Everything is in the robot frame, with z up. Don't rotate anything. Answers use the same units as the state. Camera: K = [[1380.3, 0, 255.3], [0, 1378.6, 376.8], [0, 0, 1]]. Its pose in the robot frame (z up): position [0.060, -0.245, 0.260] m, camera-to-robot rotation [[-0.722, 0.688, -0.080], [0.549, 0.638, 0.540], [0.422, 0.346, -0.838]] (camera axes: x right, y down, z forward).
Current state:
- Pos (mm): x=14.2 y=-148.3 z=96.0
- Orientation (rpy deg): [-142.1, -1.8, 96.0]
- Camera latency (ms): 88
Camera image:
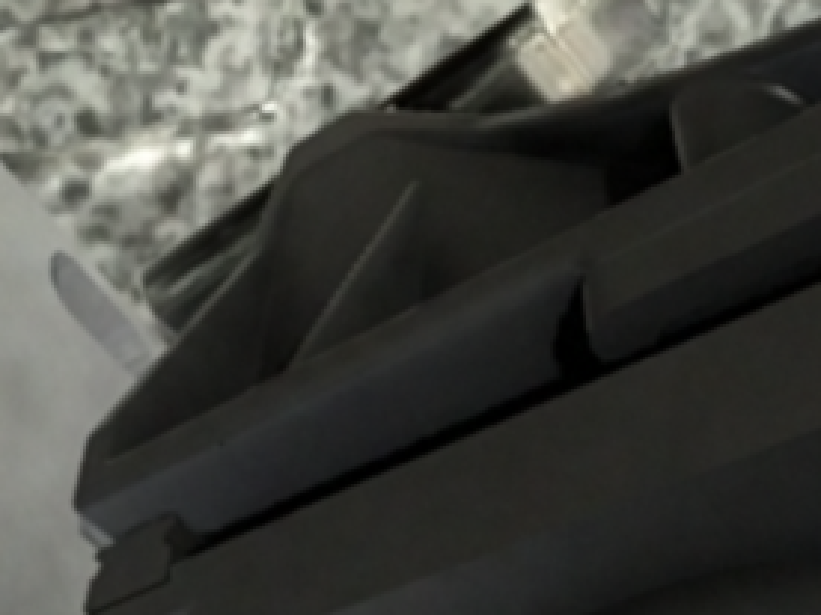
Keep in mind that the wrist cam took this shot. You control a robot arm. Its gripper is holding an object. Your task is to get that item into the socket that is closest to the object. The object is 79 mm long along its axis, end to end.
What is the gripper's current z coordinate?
96.0 mm
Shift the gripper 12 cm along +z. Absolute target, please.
x=14.2 y=-148.3 z=216.0
